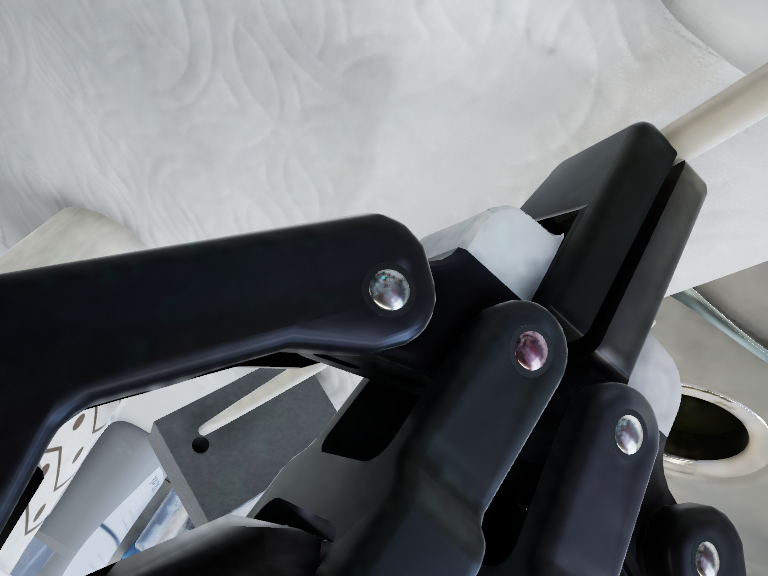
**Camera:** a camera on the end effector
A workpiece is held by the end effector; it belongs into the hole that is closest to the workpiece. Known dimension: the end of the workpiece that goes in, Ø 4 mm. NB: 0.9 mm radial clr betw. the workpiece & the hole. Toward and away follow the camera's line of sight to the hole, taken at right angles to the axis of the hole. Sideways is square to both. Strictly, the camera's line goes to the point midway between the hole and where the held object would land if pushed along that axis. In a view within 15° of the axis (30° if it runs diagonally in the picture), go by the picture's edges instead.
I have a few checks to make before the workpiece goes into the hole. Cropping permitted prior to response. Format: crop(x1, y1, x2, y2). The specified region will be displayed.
crop(160, 400, 260, 500)
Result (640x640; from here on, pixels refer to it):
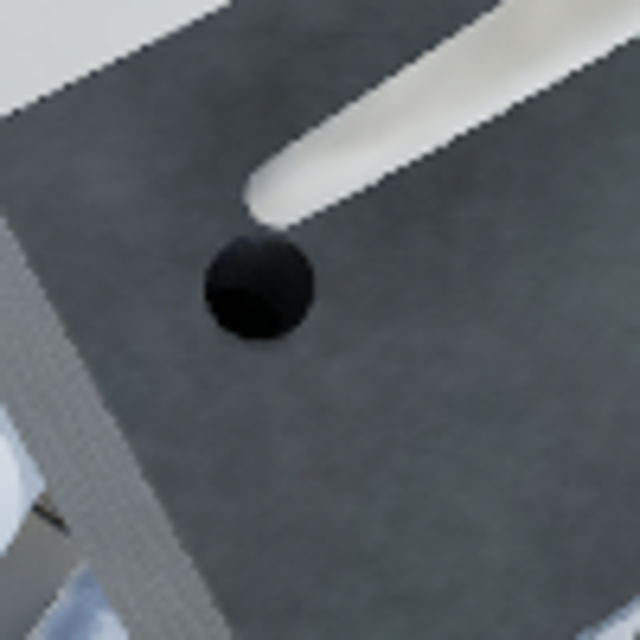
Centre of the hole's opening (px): (260, 287)
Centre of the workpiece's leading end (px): (273, 197)
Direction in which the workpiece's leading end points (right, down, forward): [-0.58, 0.39, 0.71]
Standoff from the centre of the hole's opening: 2.0 mm
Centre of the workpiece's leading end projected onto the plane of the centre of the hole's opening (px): (267, 206)
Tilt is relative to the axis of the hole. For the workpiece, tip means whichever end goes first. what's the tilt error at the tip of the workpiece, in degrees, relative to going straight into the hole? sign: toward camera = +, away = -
+6°
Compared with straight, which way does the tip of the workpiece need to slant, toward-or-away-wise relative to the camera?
Away from the camera
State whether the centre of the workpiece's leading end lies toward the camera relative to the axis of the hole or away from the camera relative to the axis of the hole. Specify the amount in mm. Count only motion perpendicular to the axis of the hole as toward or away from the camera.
Away, 4.0 mm
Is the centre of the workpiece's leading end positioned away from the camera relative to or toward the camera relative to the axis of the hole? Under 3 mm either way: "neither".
Away
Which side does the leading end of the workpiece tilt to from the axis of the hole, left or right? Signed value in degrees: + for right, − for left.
-13
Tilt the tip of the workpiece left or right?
Right
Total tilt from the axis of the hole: 14°
